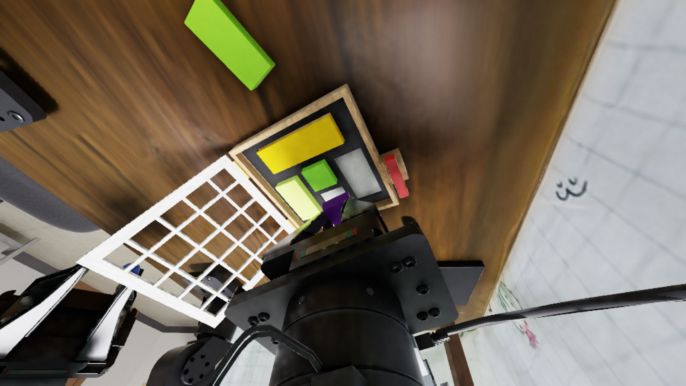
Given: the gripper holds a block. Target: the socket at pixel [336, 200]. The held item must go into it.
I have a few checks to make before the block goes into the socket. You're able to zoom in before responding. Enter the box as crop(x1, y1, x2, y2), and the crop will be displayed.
crop(290, 140, 410, 260)
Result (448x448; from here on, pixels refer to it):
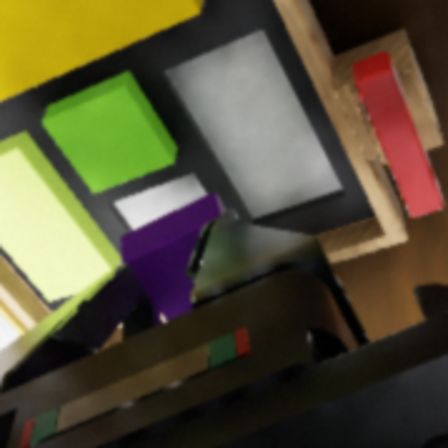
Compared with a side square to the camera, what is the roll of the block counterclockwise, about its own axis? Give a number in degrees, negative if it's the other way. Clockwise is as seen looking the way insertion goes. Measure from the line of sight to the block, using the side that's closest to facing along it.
21
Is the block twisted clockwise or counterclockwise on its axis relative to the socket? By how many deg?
0 degrees
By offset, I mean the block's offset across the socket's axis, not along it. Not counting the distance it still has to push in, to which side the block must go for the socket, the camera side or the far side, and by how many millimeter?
To the far side, 19.9 mm.
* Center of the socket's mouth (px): (173, 224)
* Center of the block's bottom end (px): (191, 248)
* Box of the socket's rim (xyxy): [106, 172, 238, 270]
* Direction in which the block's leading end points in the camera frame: [-0.11, -0.59, 0.80]
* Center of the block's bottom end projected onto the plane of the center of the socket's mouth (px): (200, 176)
